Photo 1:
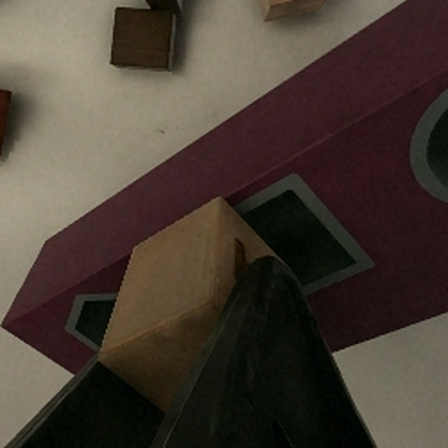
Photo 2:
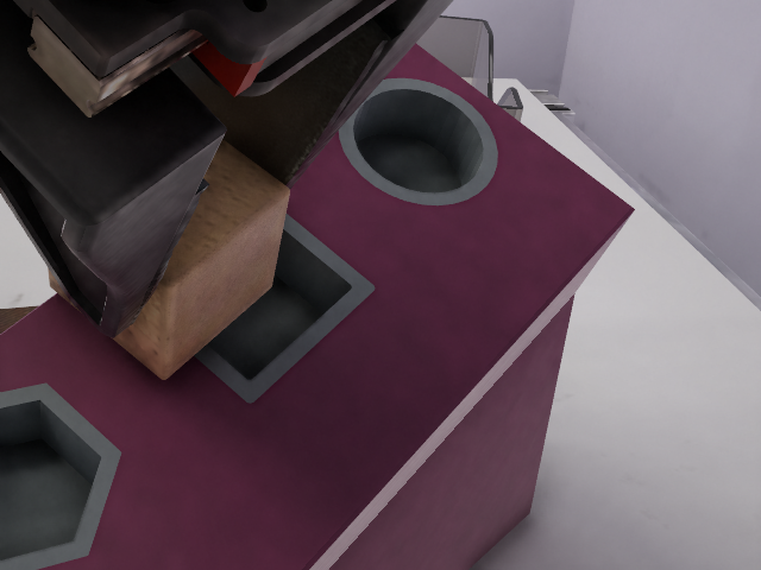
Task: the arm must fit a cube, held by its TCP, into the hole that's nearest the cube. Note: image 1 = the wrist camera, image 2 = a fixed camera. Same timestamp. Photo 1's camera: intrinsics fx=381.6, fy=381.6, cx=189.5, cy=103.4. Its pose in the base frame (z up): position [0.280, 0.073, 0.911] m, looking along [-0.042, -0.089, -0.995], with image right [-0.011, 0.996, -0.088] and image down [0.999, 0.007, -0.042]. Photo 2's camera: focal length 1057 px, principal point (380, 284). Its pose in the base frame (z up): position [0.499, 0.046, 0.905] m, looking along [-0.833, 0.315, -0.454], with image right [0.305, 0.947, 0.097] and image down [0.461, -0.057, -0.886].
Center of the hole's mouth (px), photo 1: (273, 252)
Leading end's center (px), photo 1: (211, 257)
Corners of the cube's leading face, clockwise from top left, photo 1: (133, 246), (220, 194), (292, 269), (203, 310)
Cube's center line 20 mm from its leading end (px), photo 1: (205, 328)
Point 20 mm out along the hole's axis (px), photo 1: (283, 326)
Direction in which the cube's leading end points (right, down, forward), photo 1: [0.12, -0.42, 0.90]
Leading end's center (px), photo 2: (163, 287)
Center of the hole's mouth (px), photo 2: (245, 283)
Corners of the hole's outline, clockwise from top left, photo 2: (131, 278), (242, 195), (353, 287), (249, 381)
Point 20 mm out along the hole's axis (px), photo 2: (260, 224)
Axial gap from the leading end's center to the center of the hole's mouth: 2 mm
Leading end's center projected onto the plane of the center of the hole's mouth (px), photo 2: (162, 291)
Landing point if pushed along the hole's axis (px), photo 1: (211, 252)
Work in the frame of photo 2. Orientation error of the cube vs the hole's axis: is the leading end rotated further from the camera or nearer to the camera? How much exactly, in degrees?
Nearer, 2°
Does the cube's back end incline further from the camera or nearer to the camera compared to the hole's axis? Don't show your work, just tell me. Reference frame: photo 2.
Further
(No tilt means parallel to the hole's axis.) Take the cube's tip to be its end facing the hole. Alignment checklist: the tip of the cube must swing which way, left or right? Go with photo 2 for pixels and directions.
left
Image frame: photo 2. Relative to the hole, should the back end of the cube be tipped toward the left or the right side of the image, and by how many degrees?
Toward the right side, 3 degrees
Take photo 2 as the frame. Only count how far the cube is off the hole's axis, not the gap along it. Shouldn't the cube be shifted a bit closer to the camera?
No
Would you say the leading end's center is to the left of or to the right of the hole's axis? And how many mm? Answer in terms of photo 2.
Left, 16 mm
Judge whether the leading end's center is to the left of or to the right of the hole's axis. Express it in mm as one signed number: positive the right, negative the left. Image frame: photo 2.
-16
